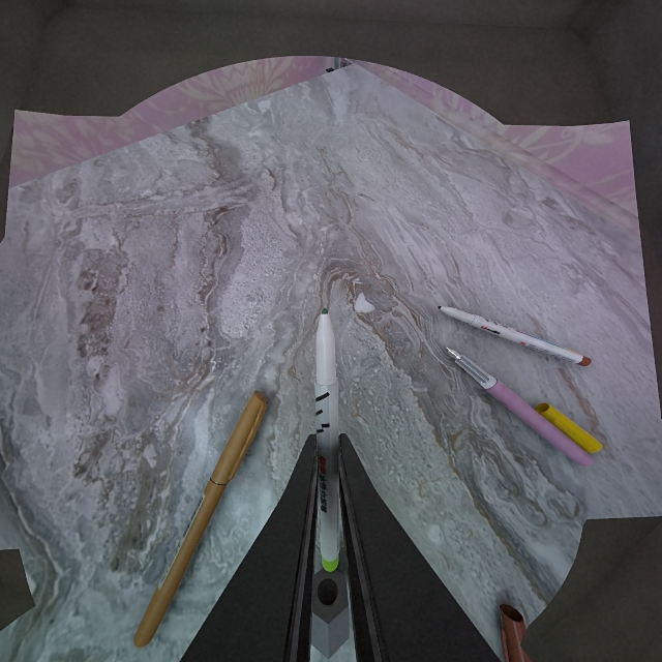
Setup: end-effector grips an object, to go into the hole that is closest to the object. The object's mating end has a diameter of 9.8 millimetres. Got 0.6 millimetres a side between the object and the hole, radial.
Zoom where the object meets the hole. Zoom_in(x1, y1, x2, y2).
zoom_in(230, 452, 440, 662)
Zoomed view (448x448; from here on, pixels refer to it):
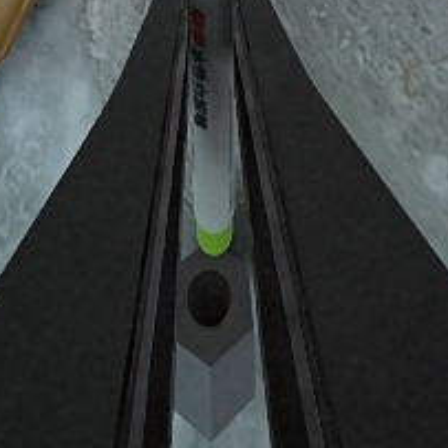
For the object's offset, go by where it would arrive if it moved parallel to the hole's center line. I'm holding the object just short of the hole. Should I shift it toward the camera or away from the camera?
I should shift it away from the camera.
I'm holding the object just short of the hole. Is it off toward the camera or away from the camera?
It's off toward the camera.
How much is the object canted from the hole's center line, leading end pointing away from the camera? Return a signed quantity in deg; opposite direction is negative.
+12.3
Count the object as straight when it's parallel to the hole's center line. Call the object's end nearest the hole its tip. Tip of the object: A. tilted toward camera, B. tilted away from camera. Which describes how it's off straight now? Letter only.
B
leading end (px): [214, 231]
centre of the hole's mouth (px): [209, 296]
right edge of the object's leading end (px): [232, 231]
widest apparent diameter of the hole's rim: 58 px
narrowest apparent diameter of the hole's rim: 44 px
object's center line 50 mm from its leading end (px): [210, 56]
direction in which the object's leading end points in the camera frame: [0.02, 0.99, 0.17]
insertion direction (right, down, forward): [0.01, 1.00, -0.04]
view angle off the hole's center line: 39.0°
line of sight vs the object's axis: 30.2°
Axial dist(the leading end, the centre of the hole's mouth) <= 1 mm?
no
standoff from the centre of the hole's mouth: 0.0183 m
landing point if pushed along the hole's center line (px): [215, 311]
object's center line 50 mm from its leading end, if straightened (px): [212, 21]
